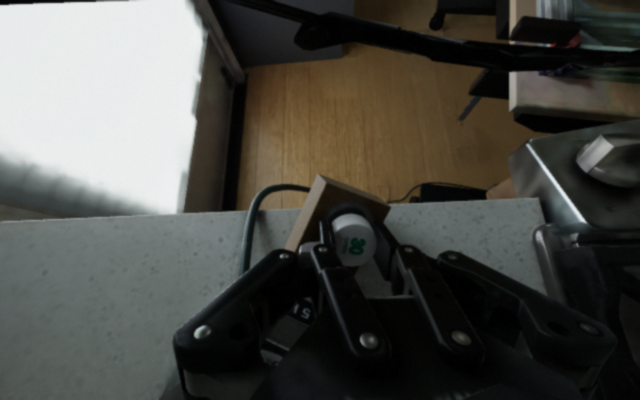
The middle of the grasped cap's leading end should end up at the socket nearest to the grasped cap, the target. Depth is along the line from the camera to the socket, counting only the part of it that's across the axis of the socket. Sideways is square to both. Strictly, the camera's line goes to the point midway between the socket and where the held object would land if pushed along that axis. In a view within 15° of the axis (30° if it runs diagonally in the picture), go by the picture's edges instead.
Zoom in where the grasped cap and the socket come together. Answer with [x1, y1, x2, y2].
[290, 190, 390, 290]
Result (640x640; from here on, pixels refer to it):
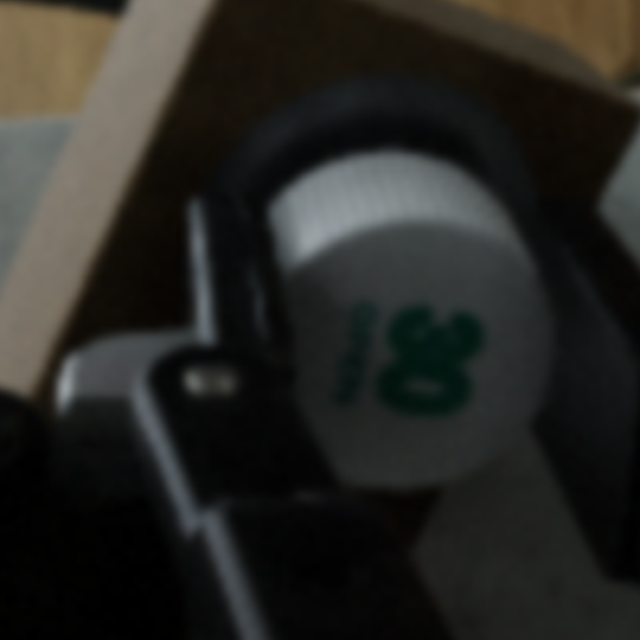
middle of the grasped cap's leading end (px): x=380, y=285
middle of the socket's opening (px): x=363, y=248
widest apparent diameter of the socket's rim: 305 px
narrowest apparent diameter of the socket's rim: 251 px
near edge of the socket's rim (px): x=283, y=144
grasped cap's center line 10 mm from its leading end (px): x=396, y=330
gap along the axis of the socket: 4.6 mm
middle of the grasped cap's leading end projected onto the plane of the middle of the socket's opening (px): x=365, y=264
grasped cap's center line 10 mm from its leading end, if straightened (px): x=417, y=333
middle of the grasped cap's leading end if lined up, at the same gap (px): x=378, y=269

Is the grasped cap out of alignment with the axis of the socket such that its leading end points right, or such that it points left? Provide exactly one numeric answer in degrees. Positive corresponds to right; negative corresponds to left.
8

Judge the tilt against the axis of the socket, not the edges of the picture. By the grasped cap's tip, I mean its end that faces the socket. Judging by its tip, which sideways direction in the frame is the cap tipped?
Right

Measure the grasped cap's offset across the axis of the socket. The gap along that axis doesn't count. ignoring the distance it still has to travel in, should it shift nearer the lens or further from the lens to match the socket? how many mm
nearer the lens, 1.8 mm

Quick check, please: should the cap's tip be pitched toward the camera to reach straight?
Yes
